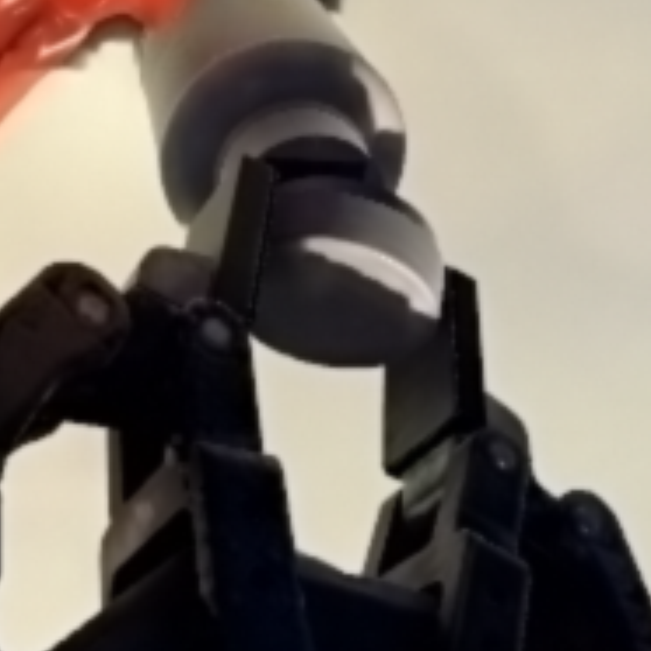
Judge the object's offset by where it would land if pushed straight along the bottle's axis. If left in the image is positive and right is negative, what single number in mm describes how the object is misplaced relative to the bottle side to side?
-3 mm
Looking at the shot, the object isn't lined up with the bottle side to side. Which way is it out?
Right
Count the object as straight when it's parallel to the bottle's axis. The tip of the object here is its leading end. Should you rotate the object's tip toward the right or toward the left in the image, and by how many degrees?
Toward the left, 30°
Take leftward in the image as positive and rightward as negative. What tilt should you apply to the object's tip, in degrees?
30°
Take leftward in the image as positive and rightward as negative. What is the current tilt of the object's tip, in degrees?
-30°
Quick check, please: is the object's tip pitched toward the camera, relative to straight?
Yes
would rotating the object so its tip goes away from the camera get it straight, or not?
yes
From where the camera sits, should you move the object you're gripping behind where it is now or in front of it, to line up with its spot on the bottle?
In front
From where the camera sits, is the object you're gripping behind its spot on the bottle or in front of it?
Behind
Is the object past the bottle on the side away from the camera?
Yes
